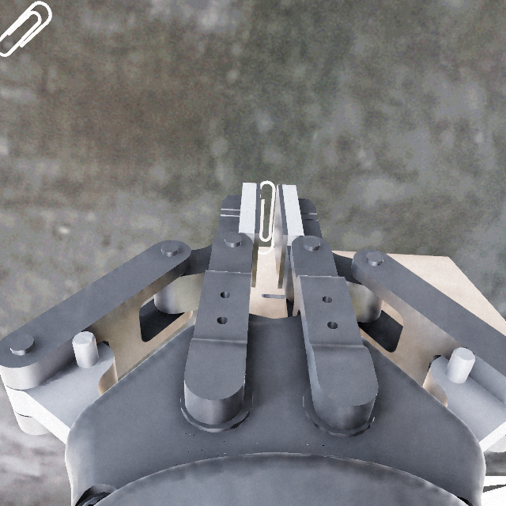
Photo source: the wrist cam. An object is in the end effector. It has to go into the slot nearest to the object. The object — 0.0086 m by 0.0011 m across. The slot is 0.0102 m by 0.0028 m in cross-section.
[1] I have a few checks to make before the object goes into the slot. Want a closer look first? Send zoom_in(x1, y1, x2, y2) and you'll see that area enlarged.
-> zoom_in(170, 170, 350, 350)
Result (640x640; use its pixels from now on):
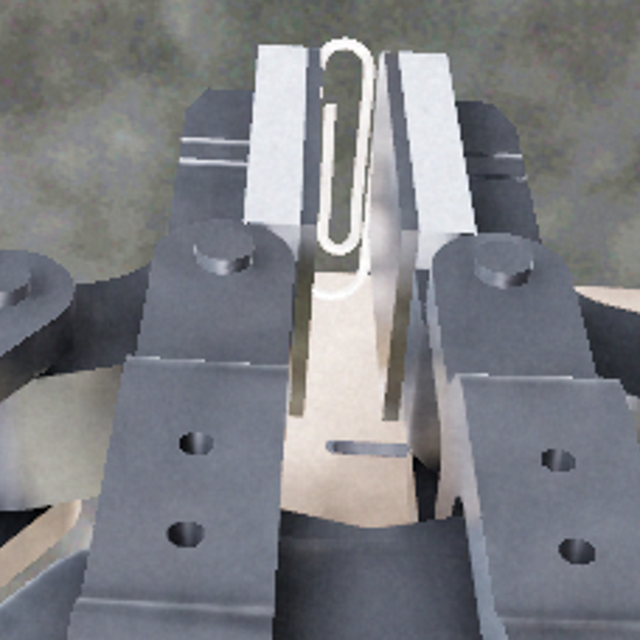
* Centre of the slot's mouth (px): (378,449)
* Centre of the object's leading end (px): (328,300)
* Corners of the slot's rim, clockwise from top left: (331,440), (423,445), (425,457), (332,453)
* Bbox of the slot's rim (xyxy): [331, 440, 425, 457]
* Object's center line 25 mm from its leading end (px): (349,77)
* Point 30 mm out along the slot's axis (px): (401,194)
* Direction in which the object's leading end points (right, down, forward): [-0.08, 0.97, 0.22]
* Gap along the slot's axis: 13 mm
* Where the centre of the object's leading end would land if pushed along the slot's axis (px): (321,404)

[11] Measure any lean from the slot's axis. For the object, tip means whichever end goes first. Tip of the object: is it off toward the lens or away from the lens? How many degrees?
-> Toward the lens, 12°

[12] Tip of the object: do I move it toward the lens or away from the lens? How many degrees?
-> Away from the lens, 12°

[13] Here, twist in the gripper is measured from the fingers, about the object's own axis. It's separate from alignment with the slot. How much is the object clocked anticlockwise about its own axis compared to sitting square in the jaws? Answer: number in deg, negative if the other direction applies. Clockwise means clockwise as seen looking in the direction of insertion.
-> 2

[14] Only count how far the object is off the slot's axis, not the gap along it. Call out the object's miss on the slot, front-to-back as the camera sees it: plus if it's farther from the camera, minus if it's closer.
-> +9 mm

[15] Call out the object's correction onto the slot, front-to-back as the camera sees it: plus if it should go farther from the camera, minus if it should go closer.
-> -9 mm

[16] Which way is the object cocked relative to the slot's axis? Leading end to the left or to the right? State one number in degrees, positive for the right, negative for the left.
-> -1

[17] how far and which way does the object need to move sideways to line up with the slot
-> 7 mm right

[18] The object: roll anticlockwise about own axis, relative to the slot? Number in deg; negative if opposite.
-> 2
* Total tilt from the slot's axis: 12°
